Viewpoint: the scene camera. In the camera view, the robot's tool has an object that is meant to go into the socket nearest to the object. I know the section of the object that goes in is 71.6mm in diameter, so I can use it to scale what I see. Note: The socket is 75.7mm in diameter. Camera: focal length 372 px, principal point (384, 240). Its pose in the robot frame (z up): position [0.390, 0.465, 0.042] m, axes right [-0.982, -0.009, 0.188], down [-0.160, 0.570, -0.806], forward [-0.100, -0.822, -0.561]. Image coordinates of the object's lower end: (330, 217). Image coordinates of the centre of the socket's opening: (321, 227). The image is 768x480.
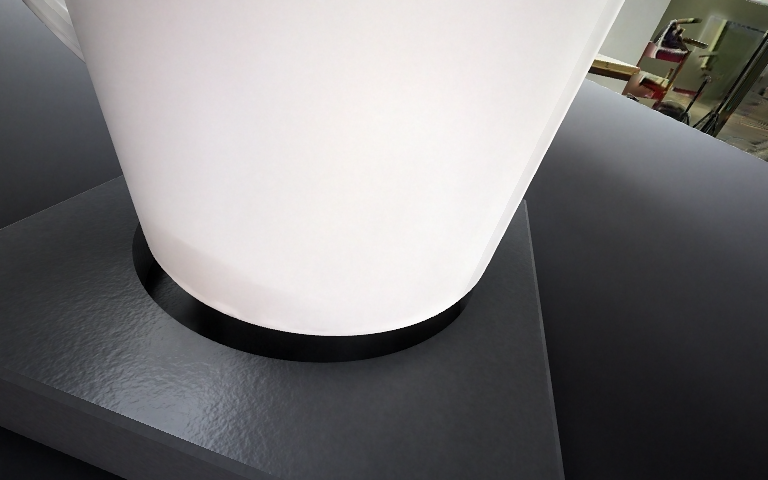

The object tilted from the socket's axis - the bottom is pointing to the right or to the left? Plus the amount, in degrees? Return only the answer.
1.4 deg right

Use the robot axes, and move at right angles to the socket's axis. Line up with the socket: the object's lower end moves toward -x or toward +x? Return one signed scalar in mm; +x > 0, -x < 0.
1.9

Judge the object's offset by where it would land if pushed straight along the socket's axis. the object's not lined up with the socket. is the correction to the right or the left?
to the left

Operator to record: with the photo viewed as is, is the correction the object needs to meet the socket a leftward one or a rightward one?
Leftward

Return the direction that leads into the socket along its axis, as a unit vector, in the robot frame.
[0.00, 0.00, -1.00]

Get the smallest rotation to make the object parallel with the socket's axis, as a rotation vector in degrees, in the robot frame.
[0, -1, 0]

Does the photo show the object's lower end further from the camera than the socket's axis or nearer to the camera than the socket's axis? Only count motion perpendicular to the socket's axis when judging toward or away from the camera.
nearer

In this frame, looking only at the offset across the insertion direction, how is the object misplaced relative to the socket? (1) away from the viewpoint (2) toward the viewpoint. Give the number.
2

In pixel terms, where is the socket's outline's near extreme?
(303, 362)

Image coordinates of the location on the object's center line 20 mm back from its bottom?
(339, 130)

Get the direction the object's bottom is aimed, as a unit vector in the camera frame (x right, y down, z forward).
[-0.16, 0.81, 0.57]

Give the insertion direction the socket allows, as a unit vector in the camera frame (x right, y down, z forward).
[-0.19, 0.81, 0.56]

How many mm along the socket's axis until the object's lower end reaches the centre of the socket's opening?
5.2 mm

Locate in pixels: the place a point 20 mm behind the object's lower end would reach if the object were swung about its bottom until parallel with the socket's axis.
(341, 130)
